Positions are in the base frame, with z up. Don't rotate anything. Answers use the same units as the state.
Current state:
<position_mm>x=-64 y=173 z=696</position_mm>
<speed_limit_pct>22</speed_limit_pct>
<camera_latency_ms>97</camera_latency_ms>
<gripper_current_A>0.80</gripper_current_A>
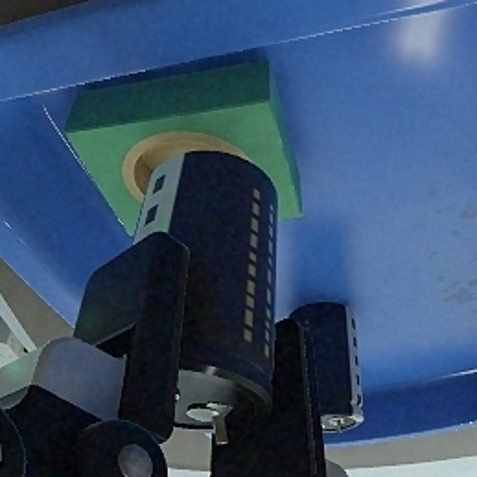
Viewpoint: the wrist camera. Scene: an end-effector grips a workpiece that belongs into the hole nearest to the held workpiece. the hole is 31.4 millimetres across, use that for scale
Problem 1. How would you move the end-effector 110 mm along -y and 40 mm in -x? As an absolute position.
x=-104 y=63 z=696
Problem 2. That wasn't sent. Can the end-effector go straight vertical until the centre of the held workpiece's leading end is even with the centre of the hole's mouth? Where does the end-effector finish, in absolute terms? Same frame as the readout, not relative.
x=-64 y=173 z=678
